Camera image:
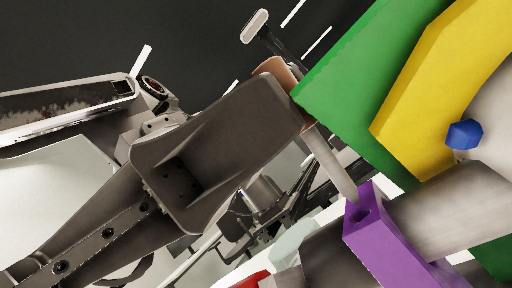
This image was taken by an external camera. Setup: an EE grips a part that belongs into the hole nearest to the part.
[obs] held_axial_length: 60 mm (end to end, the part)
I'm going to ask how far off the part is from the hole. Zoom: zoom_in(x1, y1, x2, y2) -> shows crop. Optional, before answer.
zoom_in(270, 120, 390, 240)
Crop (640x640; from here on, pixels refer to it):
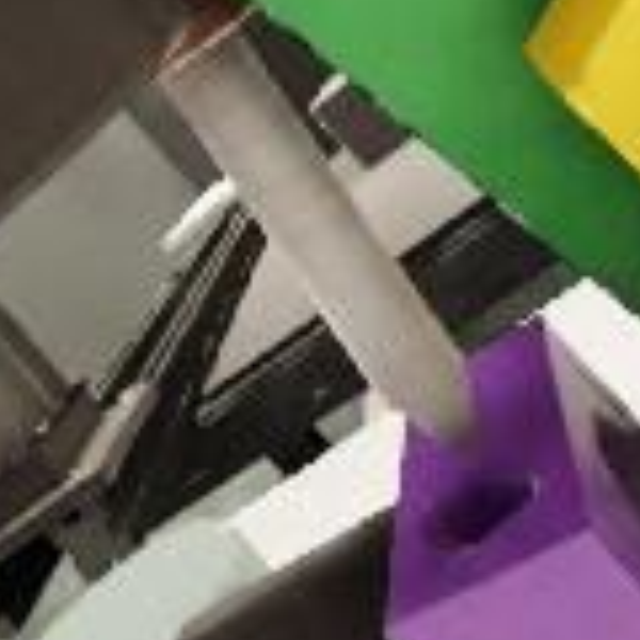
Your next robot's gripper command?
Swing the part's back end 6.7° to the left and 13.6° away from the viewer, pivoting on its lower end. Move the part 2.1 mm to the left and 2.6 mm toward the viewer. Then push it straight in.
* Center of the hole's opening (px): [476, 503]
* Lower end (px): [466, 444]
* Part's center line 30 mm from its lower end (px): [223, 91]
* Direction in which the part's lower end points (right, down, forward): [0.58, 0.81, 0.08]
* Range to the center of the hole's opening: 8.2 cm
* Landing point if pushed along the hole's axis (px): [491, 472]
